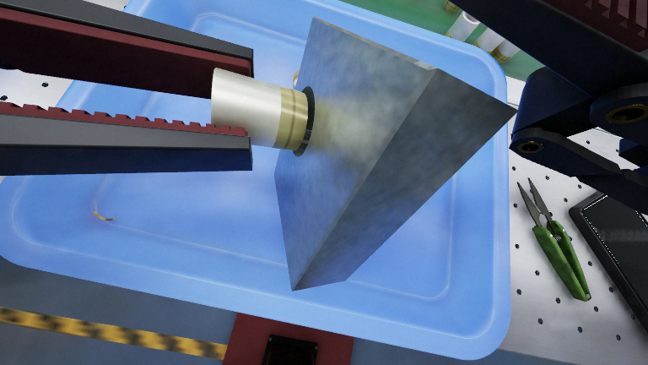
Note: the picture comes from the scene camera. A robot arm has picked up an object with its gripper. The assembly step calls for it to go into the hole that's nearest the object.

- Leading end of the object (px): (297, 122)
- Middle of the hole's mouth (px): (301, 123)
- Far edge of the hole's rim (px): (292, 121)
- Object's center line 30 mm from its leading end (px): (214, 105)
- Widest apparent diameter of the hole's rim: 72 px
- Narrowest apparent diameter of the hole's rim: 21 px
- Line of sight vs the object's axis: 73°
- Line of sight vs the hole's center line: 73°
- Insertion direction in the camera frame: [0.90, 0.06, 0.44]
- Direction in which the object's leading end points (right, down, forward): [0.89, 0.05, 0.45]
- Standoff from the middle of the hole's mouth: 1 mm
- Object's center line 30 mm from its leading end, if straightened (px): (214, 104)
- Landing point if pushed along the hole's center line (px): (300, 123)

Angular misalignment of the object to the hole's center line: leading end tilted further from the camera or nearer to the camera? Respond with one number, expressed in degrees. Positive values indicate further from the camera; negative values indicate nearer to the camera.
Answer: 1

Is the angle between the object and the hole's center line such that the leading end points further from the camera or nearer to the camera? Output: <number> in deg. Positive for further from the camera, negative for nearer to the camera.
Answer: 1
